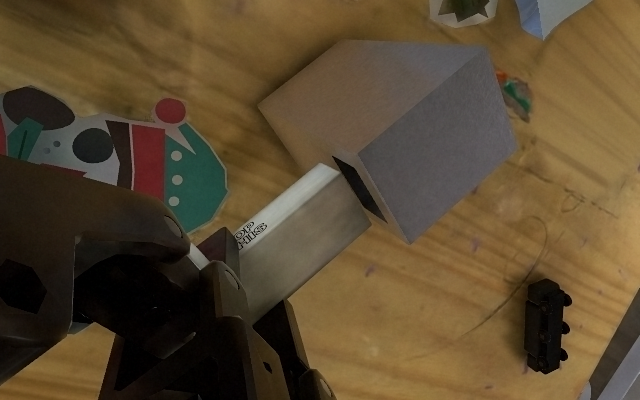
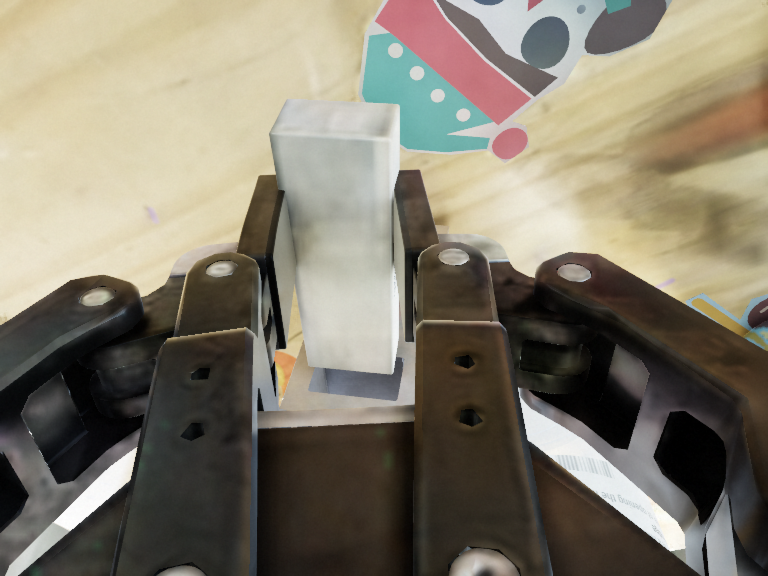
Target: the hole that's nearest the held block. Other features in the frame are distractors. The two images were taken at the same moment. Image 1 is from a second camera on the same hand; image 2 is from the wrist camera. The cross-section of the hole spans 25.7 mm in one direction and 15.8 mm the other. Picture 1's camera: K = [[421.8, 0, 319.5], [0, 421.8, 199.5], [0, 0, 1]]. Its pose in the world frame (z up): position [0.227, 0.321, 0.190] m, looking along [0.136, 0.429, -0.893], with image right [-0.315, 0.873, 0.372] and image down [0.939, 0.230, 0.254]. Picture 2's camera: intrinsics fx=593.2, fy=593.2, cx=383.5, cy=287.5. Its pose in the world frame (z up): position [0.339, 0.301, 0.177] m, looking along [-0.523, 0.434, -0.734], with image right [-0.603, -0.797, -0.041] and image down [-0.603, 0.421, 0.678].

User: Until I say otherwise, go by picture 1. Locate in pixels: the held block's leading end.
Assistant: (346, 193)

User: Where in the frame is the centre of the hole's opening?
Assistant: (359, 189)

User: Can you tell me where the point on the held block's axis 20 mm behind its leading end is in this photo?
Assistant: (302, 230)

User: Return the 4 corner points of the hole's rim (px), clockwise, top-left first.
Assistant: (330, 154), (354, 167), (388, 224), (363, 207)

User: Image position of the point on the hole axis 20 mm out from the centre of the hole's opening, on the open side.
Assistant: (314, 228)

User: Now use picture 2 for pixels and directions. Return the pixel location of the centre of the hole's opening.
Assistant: (357, 374)

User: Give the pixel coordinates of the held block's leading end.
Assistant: (354, 351)

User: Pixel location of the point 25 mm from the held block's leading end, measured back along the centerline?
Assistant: (349, 291)

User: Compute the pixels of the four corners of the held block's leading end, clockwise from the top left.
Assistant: (318, 328), (399, 336), (393, 375), (307, 367)

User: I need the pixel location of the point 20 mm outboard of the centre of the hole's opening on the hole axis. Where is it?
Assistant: (352, 326)

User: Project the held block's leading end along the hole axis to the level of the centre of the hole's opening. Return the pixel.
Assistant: (355, 358)

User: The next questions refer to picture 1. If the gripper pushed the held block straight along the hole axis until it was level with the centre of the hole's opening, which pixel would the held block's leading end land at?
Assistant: (353, 187)

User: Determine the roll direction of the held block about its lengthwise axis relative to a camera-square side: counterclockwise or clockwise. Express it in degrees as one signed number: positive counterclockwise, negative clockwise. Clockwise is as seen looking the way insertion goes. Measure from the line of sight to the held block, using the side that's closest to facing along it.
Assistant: -33

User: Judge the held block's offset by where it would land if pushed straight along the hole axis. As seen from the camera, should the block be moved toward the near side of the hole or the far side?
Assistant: near

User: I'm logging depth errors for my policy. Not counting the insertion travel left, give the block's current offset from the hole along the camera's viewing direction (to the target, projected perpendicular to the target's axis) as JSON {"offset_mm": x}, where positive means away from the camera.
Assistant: {"offset_mm": 6}

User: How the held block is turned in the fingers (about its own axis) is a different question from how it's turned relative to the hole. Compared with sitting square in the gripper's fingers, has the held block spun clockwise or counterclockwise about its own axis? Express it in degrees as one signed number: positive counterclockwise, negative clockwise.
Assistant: -11

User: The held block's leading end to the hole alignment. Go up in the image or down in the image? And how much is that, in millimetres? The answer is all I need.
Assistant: Down, 2 mm

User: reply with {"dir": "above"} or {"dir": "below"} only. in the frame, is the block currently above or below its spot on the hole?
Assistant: {"dir": "above"}

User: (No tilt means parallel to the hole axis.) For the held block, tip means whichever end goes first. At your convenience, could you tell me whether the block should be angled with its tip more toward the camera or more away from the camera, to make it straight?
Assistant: Toward

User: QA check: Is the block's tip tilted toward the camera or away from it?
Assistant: The tip is tilted 2° away from the camera.

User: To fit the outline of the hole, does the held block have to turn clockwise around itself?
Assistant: Yes

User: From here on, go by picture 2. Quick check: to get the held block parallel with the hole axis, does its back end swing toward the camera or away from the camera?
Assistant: Away

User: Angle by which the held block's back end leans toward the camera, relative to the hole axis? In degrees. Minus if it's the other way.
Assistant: 2

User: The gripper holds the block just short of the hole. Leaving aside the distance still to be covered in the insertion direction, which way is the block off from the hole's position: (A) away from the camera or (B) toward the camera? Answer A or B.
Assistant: A

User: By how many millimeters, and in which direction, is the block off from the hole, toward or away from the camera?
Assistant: 6 mm away from the camera
